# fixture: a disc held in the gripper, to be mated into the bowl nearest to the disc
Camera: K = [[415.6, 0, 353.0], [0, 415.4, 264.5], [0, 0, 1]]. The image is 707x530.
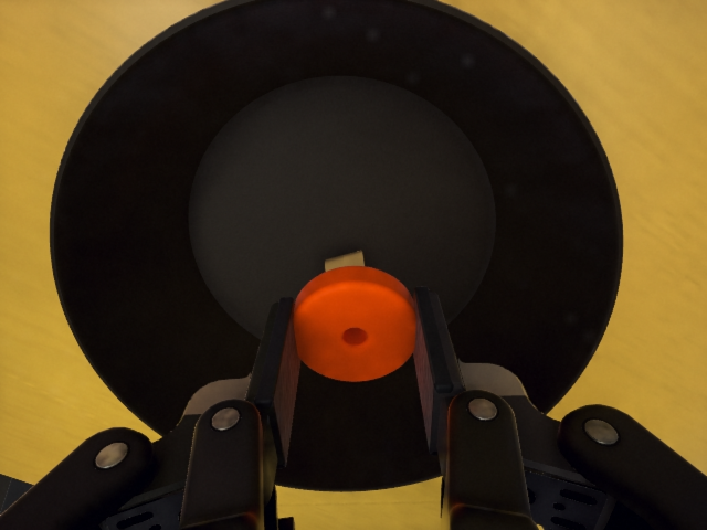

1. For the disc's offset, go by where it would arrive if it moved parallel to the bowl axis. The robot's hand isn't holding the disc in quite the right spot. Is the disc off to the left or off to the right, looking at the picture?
It's off to the right.
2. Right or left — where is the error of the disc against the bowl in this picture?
Right
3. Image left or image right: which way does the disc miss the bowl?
Image right
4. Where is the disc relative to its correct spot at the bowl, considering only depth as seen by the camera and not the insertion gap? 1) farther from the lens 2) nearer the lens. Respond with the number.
2
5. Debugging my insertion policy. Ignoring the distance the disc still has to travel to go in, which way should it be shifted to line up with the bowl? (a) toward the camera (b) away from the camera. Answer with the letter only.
b
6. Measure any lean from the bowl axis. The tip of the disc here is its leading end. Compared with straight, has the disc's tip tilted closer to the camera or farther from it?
Closer to the camera.
